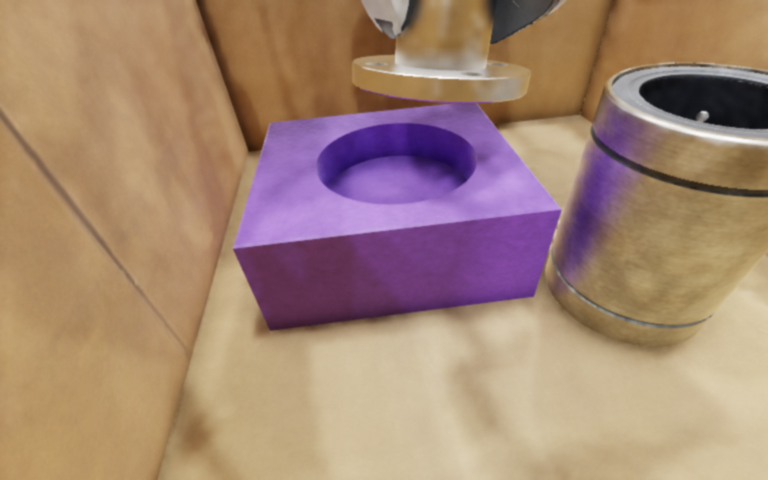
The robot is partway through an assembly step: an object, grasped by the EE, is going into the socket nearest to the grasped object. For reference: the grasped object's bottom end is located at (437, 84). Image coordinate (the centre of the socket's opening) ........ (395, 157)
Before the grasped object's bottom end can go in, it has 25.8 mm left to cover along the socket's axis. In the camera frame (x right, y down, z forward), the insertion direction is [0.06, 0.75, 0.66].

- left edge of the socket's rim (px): (317, 159)
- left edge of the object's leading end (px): (353, 80)
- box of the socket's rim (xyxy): [315, 123, 477, 204]
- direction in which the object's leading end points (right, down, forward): [-0.04, 0.85, 0.53]
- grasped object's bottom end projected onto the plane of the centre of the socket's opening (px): (435, 156)
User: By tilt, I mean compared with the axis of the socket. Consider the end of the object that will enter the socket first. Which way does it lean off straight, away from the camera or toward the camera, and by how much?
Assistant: Toward the camera, 10°
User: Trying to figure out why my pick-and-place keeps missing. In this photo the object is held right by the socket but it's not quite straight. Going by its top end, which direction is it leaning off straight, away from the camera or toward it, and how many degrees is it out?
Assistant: Away from the camera, 10°
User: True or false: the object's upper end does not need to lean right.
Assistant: true
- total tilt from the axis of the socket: 11°
